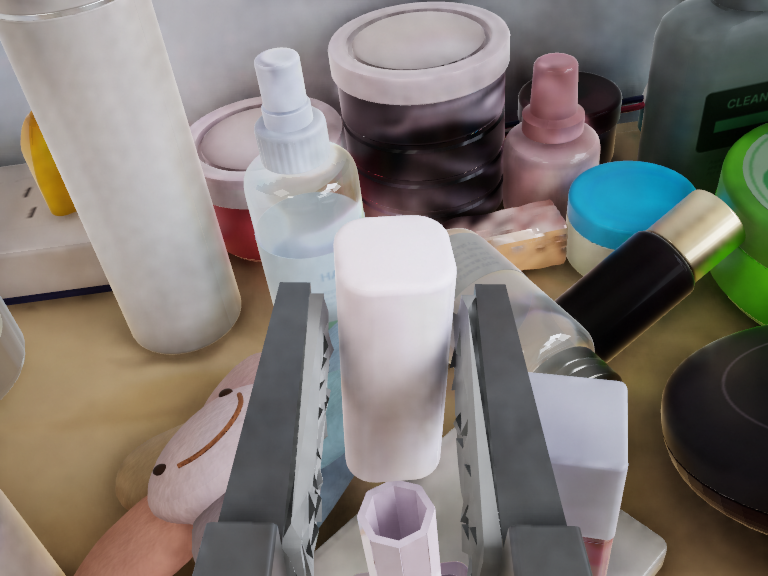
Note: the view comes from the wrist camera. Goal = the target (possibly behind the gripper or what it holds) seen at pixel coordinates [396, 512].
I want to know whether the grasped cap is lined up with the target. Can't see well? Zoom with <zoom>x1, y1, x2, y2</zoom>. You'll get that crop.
<zoom>90, 126, 540, 576</zoom>
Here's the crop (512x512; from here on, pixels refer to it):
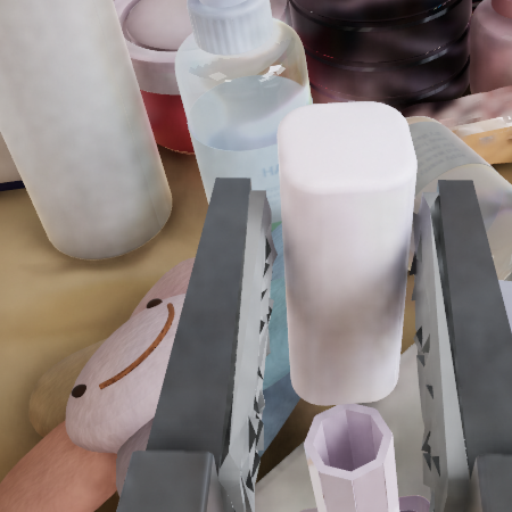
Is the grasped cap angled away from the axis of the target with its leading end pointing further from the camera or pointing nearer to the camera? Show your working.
If it were straight, the grasped cap would be seen about 37° from end-on
It's seen about 36° from end-on
Its rear end leans 37 - 36 = 1° nearer to the camera, so its leading end points further from the camera
Answer: further
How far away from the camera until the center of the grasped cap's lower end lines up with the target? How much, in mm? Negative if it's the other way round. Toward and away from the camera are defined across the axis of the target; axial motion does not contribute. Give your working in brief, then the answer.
Leading end at [342, 359], target at [348, 439]
Gap along the axis ≈ 15.3 mm
Pushed straight on, it lands at [351, 416]
Its miss has a component of 21.9 px further from the camera
Scale that way ≈ 5.37 px/mm
Offset = 21.9 / 5.37 = 4.1 mm
Answer: -4.1
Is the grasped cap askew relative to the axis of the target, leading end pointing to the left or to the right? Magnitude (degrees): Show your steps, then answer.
Leading end at [342, 359]
30 mm back along its center line: [344, 220]
If it were straight, that would be at [321, 218]
The difference has a component of 22.5 px to the right
At about 7.75 px/mm, that's 22.5 / 7.75 = 2.9 mm
Its rear end leans asin(2.9 / 30) = 6° that way, so its leading end points to the left
Answer: left, 6 degrees
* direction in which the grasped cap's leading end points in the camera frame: [0.00, 0.74, 0.68]
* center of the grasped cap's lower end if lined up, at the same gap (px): [339, 382]
